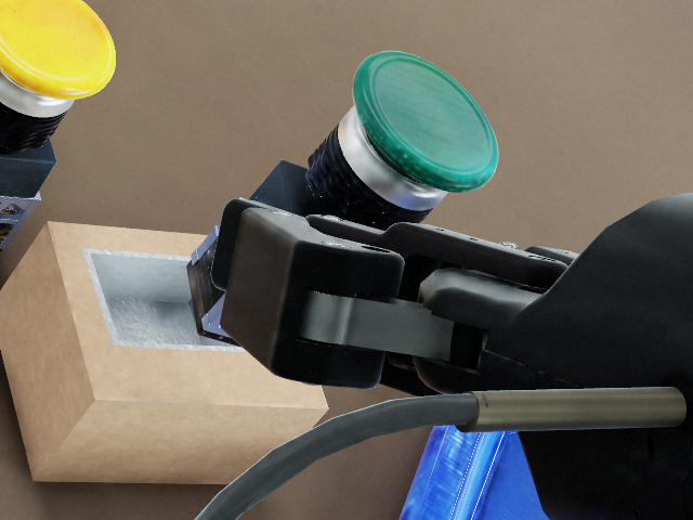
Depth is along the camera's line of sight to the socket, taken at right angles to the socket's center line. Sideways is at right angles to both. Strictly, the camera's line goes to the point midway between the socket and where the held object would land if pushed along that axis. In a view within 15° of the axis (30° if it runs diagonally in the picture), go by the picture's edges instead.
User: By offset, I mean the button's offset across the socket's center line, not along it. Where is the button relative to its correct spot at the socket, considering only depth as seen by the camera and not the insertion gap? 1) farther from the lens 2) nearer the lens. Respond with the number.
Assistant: 2
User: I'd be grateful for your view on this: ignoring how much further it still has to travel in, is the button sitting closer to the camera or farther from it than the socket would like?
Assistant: closer
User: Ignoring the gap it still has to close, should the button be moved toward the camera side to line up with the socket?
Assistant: No
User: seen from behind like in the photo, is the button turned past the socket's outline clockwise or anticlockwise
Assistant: clockwise
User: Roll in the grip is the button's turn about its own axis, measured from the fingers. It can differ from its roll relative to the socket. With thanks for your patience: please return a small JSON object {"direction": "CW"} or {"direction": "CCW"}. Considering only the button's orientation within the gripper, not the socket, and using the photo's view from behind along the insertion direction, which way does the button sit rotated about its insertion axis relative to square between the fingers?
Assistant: {"direction": "CW"}
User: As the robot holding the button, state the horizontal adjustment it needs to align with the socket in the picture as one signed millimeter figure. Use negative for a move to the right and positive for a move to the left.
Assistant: +18.9 mm
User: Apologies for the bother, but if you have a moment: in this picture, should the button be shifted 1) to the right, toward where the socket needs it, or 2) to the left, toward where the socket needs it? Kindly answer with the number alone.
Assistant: 2
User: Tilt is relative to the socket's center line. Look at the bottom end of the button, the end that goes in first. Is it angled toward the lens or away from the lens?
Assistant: toward
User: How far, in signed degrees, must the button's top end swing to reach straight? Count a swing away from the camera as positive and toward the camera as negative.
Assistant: -5°
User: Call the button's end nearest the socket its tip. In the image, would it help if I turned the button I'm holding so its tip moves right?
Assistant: Yes
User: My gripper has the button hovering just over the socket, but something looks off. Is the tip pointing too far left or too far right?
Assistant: Too far left.
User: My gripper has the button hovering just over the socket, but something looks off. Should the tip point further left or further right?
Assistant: Further right.
